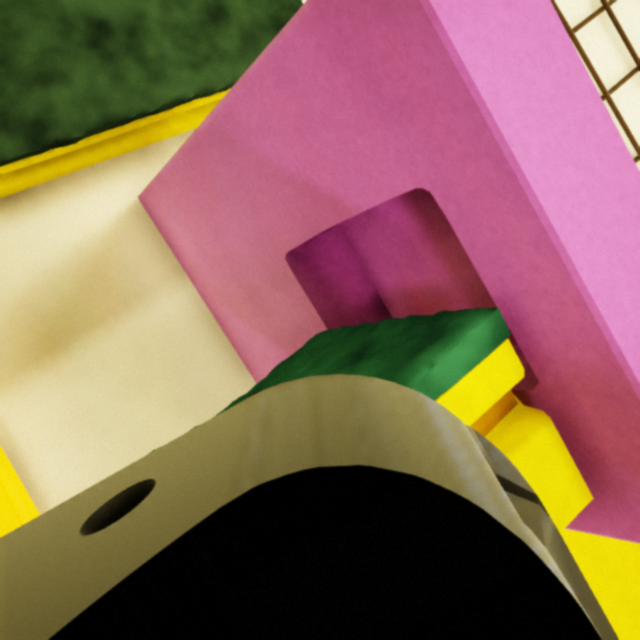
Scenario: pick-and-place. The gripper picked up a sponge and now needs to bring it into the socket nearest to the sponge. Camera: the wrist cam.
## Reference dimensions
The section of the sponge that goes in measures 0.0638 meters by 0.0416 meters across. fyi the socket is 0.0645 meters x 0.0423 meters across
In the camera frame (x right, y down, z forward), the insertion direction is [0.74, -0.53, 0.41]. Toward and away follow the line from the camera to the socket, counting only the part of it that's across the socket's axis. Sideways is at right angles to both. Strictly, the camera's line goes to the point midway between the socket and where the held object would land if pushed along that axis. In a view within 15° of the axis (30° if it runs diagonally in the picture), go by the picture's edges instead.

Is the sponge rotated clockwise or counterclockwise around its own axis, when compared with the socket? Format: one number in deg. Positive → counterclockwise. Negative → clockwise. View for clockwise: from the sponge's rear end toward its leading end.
-2.4
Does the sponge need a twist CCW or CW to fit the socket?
It needs a 2.4° twist CCW.
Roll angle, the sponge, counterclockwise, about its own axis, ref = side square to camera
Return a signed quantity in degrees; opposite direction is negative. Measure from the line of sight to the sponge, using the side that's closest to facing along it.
-23.2
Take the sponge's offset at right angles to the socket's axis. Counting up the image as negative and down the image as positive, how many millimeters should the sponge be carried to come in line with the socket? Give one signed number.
-21 mm
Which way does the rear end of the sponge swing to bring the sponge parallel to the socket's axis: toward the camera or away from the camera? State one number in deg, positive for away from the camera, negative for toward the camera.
-0.3
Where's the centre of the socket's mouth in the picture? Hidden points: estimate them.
(390, 309)
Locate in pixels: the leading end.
(444, 394)
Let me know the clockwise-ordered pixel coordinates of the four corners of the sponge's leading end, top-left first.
(327, 323), (499, 300), (603, 492), (407, 458)
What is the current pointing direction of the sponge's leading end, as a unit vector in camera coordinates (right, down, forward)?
[0.74, -0.53, 0.41]
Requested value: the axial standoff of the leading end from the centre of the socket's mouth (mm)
2 mm
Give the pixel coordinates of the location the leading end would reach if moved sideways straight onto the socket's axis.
(383, 315)
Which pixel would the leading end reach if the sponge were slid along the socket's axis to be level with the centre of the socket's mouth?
(452, 388)
